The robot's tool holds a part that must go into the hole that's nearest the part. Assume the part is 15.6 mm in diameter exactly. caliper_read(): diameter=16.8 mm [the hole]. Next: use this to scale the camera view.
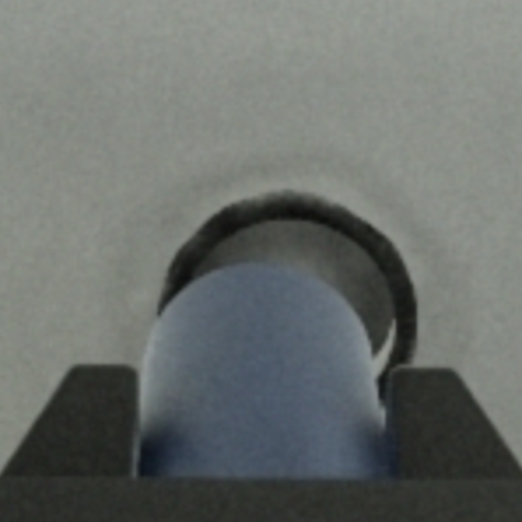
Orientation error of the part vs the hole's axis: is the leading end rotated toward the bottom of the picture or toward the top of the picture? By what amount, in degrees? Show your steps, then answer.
Leading end at (258, 370)
20 mm back along its center line: (261, 463)
If it were straight, that would be at (242, 461)
The difference has a component of 2.5 px toward the bottom of the picture
At about 15.39 px/mm, that's 2.5 / 15.39 = 0.2 mm
Its rear end leans asin(0.2 / 20) = 1° that way, so its leading end points toward the top of the picture
Answer: 1° up
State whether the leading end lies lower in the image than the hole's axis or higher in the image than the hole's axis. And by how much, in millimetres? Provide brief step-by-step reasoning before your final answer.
Leading end at (258, 370), hole at (288, 322)
Gap along the axis ≈ 34.2 mm
Pushed straight in, it lands at (279, 248)
Its miss has a component of 74.0 px toward the top of the picture
Scale that way ≈ 12.22 px/mm
Offset = 74.0 / 12.22 = 6.1 mm
Answer: 6.1 mm higher
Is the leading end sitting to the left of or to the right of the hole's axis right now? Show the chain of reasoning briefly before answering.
Leading end at (258, 370), hole at (288, 322)
Gap along the axis ≈ 34.2 mm
Pushed straight in, it lands at (279, 248)
Its miss has a component of 8.4 px left
Scale that way ≈ 12.63 px/mm
Offset = 8.4 / 12.63 = 0.7 mm
Answer: left
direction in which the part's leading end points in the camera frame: [-0.05, -0.28, 0.96]
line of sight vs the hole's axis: 16°
